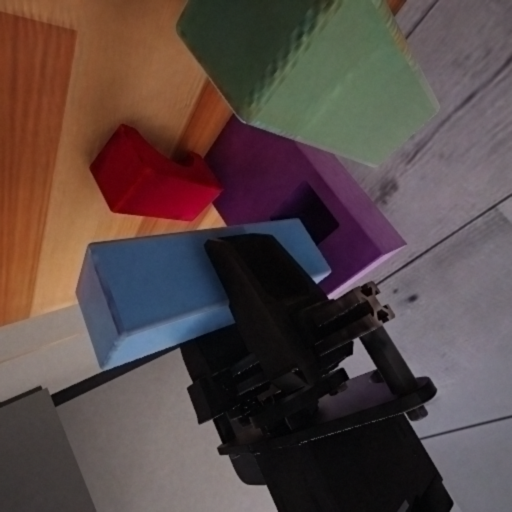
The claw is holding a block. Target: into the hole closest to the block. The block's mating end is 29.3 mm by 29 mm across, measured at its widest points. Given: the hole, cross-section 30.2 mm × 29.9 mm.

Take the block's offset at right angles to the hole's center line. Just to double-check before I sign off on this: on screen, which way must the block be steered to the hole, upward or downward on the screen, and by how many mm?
Upward, 18.4 mm
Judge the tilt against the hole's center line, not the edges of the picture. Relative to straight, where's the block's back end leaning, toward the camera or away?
It's leaning away from the camera.
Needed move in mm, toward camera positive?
-4.4 mm
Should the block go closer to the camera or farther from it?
Farther
